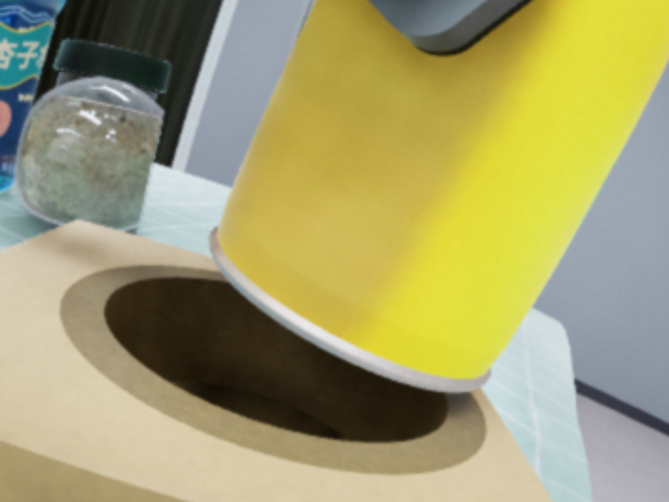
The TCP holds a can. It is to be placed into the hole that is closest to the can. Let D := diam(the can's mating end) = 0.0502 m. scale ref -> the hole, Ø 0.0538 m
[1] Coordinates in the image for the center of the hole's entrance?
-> x=282, y=342

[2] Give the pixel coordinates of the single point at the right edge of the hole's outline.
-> x=447, y=400

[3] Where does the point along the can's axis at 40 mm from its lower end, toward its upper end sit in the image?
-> x=468, y=75

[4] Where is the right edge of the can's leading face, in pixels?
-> x=485, y=366

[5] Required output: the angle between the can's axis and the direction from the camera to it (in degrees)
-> 73°

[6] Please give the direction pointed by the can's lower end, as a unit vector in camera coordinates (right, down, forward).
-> [-0.41, 0.80, 0.44]

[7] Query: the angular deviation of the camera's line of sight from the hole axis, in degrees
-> 71°

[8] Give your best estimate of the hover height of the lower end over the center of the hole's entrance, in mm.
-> 7.8 mm

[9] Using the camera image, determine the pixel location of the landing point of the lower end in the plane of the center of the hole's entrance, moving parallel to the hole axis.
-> x=337, y=342

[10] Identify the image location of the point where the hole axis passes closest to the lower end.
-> x=297, y=295

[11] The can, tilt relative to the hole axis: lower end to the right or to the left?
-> left

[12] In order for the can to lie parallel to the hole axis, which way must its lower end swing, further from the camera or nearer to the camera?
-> nearer

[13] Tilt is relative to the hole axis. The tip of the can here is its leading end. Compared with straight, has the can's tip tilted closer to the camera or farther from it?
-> Farther from the camera.

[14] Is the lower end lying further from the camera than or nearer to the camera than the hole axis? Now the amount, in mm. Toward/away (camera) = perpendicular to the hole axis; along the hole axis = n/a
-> further, 9.2 mm

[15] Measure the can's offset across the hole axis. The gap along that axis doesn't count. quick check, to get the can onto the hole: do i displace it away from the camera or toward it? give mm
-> toward the camera, 9.2 mm
